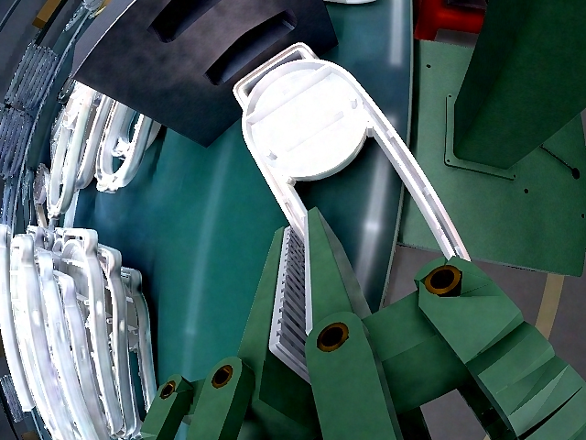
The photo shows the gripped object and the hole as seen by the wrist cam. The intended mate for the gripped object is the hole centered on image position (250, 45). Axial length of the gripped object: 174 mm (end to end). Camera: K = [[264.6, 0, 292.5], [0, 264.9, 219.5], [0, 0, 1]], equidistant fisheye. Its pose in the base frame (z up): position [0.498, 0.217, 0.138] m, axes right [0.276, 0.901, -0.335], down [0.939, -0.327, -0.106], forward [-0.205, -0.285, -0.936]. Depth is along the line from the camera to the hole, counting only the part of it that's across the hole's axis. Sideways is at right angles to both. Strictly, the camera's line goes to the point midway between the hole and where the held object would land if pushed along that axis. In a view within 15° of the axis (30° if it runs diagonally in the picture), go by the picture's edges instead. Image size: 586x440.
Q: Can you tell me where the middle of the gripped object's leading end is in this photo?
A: [268, 67]
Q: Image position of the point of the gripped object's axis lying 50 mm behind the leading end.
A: [313, 131]
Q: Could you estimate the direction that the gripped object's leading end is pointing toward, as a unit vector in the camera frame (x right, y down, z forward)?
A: [-0.48, -0.86, 0.16]
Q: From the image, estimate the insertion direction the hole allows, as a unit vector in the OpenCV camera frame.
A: [-0.52, -0.81, 0.28]
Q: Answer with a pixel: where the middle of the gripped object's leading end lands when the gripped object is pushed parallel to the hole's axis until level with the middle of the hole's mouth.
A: [262, 61]
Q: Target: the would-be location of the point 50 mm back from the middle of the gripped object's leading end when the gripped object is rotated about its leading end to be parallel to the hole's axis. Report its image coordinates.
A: [319, 122]
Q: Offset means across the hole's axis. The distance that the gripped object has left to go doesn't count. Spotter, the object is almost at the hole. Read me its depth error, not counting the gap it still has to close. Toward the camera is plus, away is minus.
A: -15.4 mm
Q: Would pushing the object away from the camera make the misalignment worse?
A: Yes
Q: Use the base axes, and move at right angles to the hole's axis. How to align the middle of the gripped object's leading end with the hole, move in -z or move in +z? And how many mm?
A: +z, 15.5 mm
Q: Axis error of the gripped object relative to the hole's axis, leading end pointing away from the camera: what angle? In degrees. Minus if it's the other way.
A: -5
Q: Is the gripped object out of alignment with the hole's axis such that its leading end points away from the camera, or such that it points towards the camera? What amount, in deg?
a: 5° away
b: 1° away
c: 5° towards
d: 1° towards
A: c
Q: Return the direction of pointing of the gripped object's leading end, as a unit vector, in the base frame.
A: [-0.98, -0.20, 0.10]
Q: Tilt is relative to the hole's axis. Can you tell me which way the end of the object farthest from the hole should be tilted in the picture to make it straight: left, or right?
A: Right
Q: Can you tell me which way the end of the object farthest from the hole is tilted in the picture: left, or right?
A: Left
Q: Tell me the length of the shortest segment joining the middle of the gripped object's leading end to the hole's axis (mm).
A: 15.5 mm
